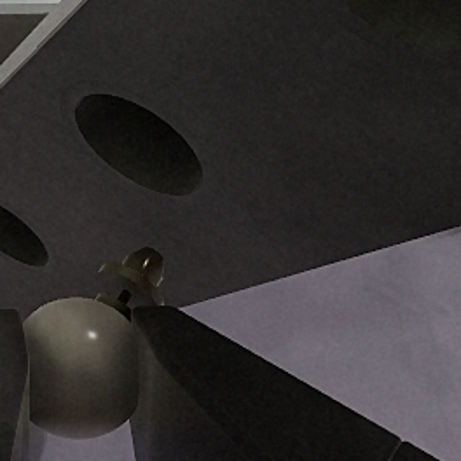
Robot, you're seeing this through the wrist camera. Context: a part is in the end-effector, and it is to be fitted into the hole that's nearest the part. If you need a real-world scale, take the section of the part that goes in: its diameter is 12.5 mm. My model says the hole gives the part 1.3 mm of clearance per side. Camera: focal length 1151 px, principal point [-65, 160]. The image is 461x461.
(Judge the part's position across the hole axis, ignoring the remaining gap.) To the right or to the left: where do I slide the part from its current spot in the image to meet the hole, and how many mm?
To the left, 7.5 mm

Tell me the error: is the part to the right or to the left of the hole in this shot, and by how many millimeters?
To the right, 7.5 millimeters

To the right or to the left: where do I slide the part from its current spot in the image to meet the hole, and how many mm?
To the left, 7.5 mm

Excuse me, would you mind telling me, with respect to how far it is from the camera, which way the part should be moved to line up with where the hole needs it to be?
Farther from the camera

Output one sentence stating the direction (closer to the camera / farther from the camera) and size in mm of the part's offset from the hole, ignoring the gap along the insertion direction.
The part is 1.8 mm closer to the camera.
